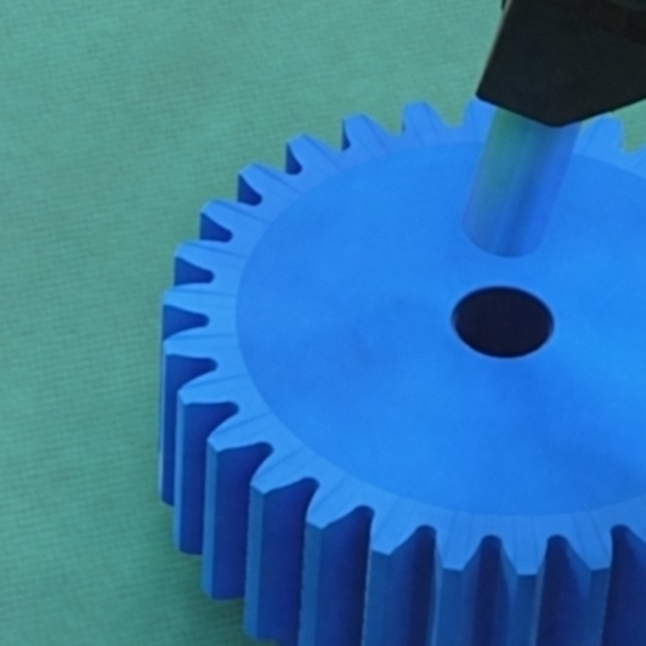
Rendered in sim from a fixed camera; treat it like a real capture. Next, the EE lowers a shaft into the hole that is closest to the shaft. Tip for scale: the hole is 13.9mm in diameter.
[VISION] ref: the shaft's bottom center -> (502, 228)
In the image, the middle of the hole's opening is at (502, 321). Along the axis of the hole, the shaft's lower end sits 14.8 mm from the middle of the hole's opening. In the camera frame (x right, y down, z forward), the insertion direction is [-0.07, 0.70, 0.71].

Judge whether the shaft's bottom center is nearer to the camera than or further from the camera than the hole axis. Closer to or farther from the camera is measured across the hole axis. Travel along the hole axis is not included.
further

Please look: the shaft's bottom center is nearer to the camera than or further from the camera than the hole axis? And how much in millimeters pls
further, 3.5 mm

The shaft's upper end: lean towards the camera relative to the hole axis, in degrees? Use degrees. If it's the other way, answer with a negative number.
1

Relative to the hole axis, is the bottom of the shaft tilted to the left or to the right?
left

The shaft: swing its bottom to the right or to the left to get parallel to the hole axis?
right

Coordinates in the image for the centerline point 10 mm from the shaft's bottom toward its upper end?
(518, 178)

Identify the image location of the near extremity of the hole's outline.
(499, 355)

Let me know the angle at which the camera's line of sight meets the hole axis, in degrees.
46 degrees

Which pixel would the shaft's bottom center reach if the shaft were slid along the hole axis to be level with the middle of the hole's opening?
(494, 303)

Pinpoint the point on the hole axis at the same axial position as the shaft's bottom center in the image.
(510, 246)

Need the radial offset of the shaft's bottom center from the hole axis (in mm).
3.8 mm
